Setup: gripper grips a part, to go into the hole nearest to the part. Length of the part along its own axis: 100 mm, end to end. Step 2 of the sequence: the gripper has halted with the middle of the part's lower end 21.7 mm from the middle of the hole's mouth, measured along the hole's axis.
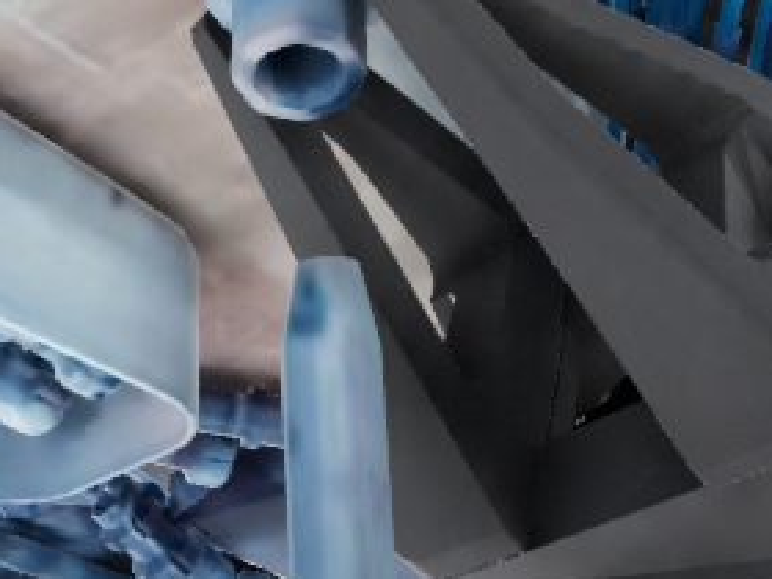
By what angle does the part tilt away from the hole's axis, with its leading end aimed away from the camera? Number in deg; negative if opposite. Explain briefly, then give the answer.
If it were straight, the part would be seen about 55° from end-on
It's seen about 75° from end-on
Its tail end leans 75 - 55 = 20° farther from the camera, so its leading end points closer to the camera
Answer: -20

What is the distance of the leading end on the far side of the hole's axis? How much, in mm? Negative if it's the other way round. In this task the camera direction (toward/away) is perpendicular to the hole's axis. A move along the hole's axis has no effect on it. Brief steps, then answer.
Leading end at (326,265), hole at (299,77)
Gap along the axis ≈ 21.7 mm
Pushed straight in, it lands at (320,112)
Its miss has a component of 35.9 px farther from the camera
Scale that way ≈ 6.02 px/mm
Offset = 35.9 / 6.02 = 6.0 mm
Answer: +6.0

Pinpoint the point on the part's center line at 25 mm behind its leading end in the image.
(339,505)

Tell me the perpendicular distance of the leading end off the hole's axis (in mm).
6.4 mm
